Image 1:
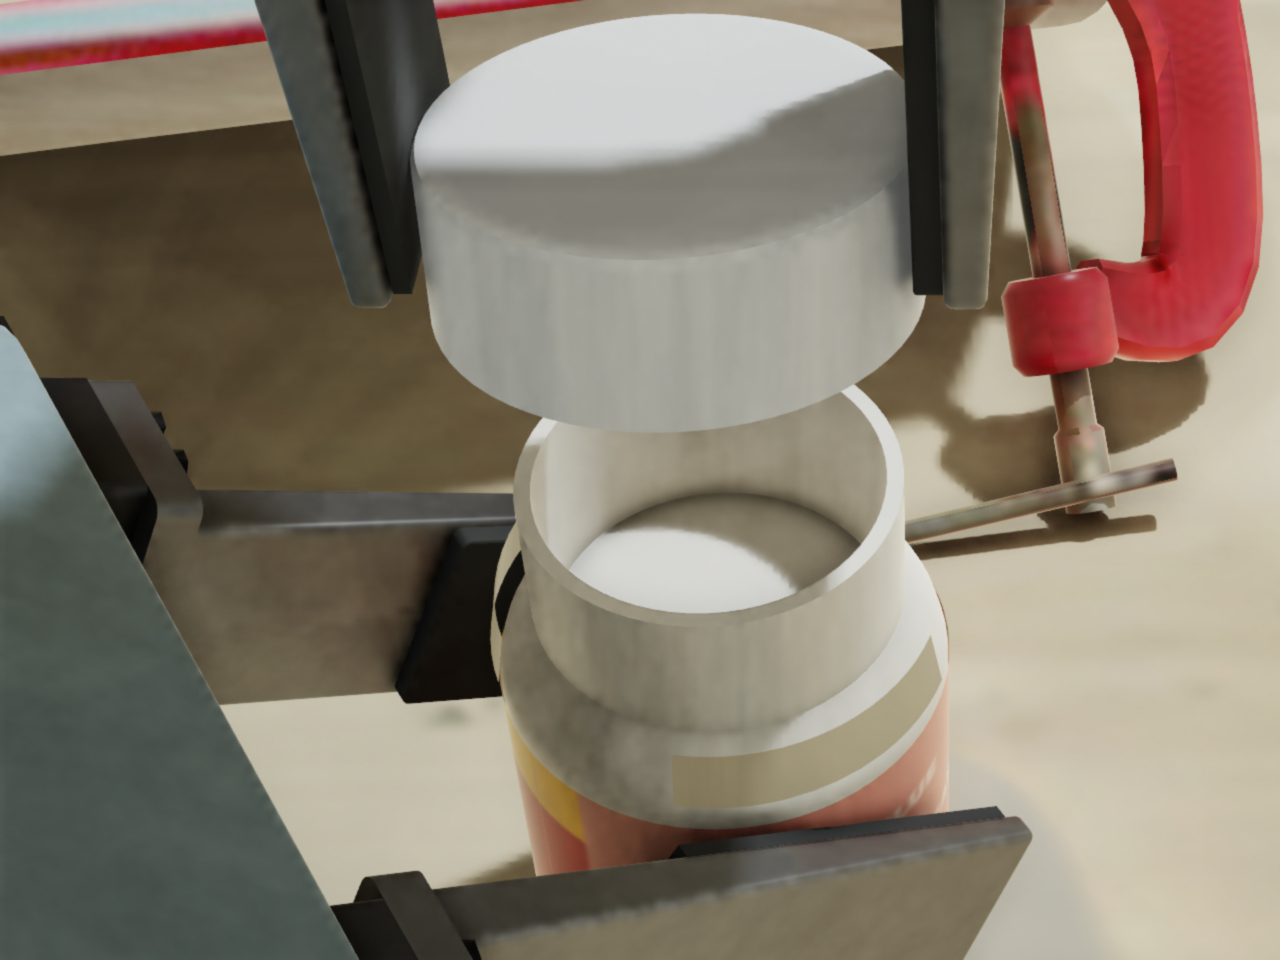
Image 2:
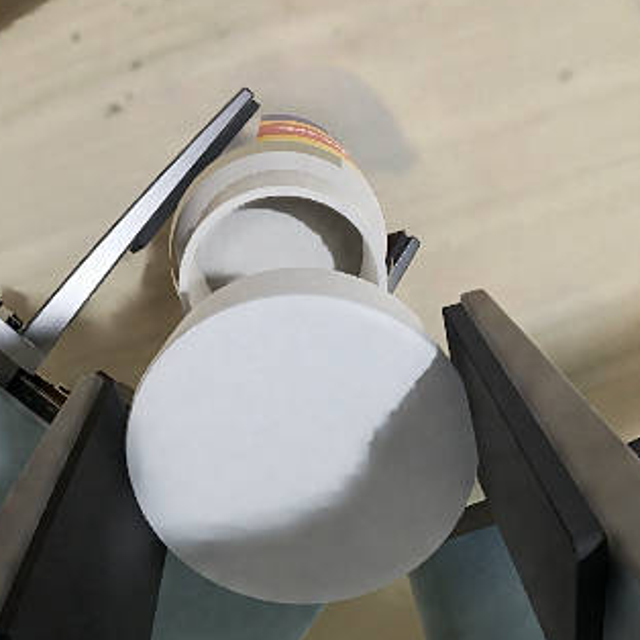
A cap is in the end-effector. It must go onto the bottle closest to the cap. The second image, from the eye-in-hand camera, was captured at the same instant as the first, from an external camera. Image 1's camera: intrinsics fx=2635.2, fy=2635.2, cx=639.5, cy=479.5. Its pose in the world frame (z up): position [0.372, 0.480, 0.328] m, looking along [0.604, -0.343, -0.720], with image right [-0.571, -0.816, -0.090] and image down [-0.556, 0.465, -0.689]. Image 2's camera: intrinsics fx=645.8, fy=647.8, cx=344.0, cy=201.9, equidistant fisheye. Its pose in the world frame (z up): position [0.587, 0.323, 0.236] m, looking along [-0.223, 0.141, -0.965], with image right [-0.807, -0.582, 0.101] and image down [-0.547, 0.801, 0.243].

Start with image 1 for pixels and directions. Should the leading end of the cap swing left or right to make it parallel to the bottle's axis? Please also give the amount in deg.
1.9° right

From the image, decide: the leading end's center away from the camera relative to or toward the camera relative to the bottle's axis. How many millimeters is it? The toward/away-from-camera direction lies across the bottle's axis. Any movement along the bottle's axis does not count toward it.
8.8 mm toward

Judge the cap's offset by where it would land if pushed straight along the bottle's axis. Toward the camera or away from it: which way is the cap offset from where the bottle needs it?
Toward

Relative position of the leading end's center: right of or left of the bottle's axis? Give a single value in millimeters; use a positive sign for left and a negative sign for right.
1.1

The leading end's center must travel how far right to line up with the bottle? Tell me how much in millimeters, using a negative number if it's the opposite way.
1.1

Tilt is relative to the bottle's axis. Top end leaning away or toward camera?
away

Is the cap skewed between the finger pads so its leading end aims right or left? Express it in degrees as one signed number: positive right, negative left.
-0.9
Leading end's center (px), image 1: (677, 290)
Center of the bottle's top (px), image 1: (707, 476)
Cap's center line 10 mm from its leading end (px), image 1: (671, 208)
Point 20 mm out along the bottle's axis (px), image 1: (694, 354)
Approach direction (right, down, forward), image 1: [0.09, 0.69, 0.72]
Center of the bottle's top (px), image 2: (283, 289)
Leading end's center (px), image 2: (302, 416)
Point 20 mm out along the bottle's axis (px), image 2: (284, 328)
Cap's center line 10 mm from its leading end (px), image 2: (302, 441)
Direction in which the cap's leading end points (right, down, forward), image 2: [-0.06, -0.07, 1.00]
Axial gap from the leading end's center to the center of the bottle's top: 38.0 mm
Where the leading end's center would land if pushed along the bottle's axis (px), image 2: (295, 324)
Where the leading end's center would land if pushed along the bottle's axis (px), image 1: (703, 532)
